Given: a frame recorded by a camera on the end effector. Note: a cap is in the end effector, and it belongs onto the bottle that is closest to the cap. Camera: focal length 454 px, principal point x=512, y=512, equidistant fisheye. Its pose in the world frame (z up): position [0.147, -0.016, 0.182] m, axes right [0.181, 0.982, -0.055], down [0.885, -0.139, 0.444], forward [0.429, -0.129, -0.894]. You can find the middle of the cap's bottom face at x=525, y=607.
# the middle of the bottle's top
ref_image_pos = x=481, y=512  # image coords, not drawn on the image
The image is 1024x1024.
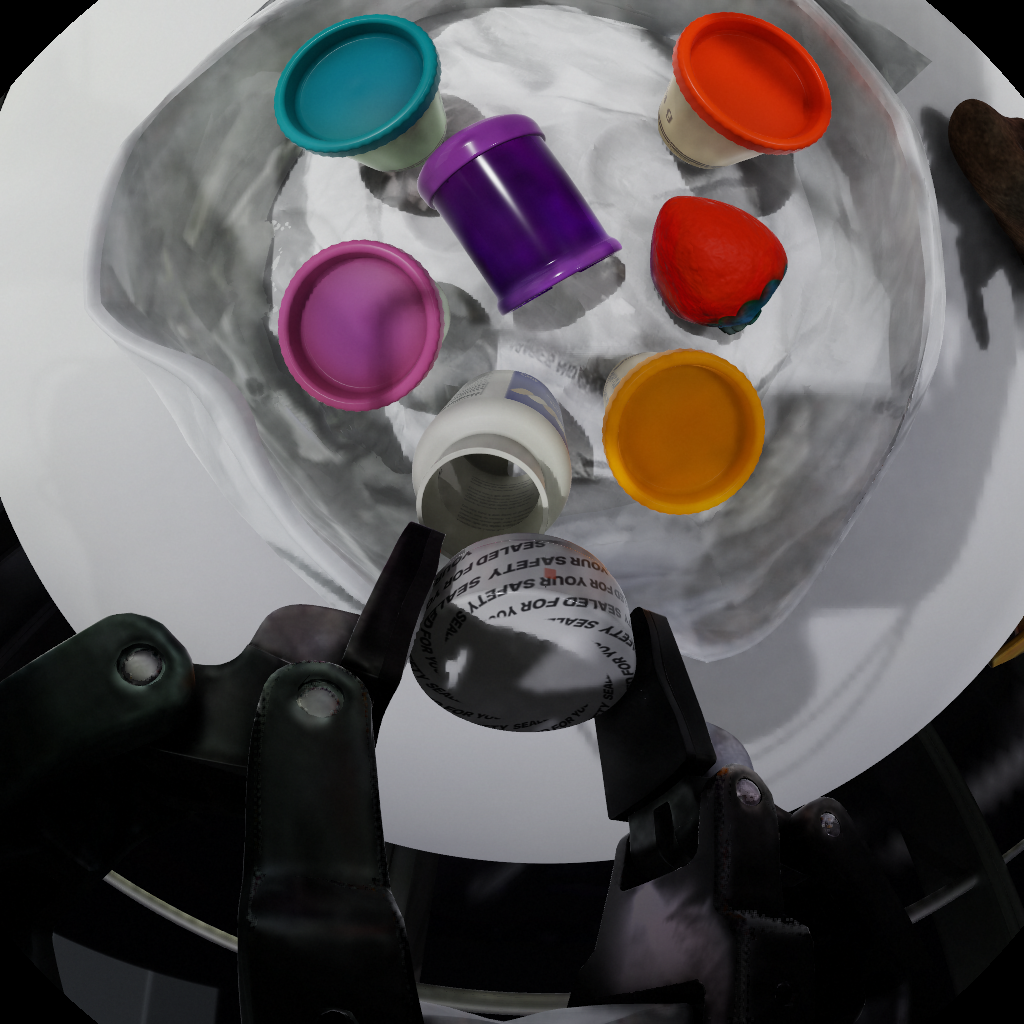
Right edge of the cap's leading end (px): x=615, y=618
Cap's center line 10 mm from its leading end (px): x=523, y=645
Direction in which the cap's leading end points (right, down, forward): [0.06, -0.52, 0.85]
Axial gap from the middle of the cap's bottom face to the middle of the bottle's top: 26.4 mm
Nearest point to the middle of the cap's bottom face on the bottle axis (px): x=466, y=573
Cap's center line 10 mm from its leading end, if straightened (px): x=524, y=641
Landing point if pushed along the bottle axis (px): x=528, y=541
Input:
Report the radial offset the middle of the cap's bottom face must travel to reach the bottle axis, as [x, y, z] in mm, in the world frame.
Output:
[-9.8, -10.0, 0.0]
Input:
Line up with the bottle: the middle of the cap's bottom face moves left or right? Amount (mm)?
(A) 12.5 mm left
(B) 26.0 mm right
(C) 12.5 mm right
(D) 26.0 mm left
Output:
A
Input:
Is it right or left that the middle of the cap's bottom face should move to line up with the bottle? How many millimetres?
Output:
12.5 mm left
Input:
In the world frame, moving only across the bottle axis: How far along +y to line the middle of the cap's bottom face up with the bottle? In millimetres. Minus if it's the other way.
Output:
-10.0
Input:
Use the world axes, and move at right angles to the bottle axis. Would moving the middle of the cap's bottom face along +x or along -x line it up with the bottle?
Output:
-x
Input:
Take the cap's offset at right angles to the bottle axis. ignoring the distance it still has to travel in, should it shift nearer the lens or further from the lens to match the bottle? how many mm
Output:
nearer the lens, 6.2 mm
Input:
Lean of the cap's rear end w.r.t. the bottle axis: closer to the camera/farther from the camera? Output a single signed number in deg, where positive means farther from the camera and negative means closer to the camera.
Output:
5
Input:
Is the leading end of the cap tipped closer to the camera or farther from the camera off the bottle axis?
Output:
Closer
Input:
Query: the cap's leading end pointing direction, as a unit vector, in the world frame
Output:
[-0.09, 0.02, -1.00]
